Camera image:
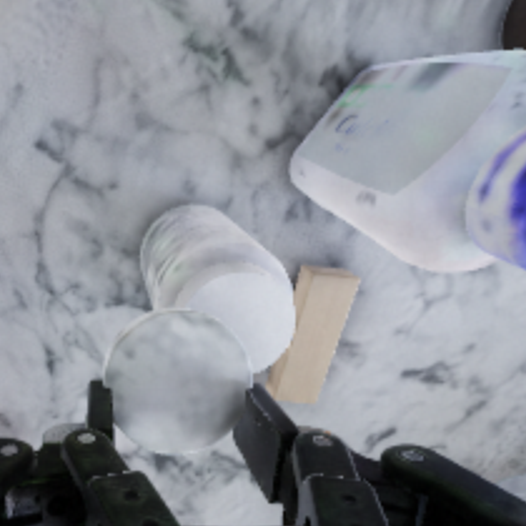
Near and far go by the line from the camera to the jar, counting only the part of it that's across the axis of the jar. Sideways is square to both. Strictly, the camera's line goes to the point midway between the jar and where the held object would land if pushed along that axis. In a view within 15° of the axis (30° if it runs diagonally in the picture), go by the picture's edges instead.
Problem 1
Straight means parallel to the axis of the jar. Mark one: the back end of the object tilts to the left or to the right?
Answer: right

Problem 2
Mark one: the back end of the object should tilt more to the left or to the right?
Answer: left

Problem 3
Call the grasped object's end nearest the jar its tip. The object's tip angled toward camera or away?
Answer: away

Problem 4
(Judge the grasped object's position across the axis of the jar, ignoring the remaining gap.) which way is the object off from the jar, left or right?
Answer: left

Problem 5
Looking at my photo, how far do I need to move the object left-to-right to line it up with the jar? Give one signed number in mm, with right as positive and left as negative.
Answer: +27 mm
